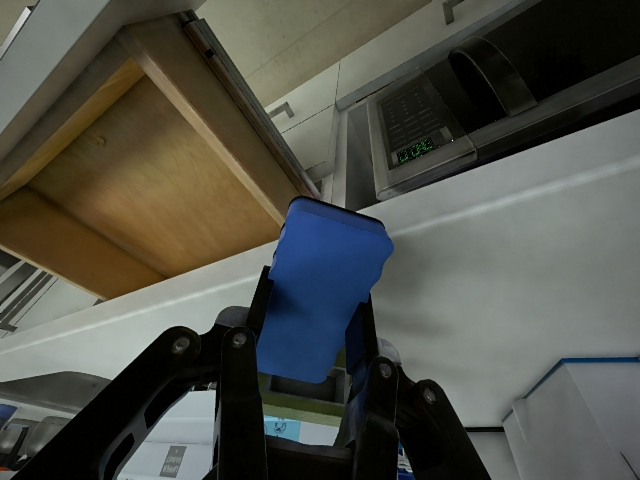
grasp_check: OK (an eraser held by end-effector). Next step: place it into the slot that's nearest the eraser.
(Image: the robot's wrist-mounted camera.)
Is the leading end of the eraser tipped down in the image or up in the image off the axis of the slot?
Down
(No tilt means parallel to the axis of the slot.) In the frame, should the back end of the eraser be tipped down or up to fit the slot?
down
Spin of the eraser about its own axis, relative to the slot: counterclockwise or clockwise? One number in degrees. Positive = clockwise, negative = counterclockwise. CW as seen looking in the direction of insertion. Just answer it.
0.8
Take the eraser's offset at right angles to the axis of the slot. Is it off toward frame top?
Yes
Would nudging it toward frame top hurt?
Yes
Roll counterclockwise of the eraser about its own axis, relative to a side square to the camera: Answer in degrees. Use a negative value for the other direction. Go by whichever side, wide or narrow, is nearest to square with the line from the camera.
12.7
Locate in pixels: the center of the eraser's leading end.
(284, 362)
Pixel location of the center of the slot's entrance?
(309, 379)
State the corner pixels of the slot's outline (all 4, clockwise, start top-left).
(275, 356), (345, 370), (344, 404), (268, 390)
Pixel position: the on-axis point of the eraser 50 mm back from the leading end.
(308, 304)
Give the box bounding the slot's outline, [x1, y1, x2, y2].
[268, 356, 345, 404]
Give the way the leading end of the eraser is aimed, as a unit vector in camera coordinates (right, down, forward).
[-0.32, 0.85, 0.42]
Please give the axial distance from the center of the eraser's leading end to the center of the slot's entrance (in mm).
19 mm
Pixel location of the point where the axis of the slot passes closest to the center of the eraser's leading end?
(316, 372)
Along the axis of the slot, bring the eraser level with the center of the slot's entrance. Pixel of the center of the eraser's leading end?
(279, 370)
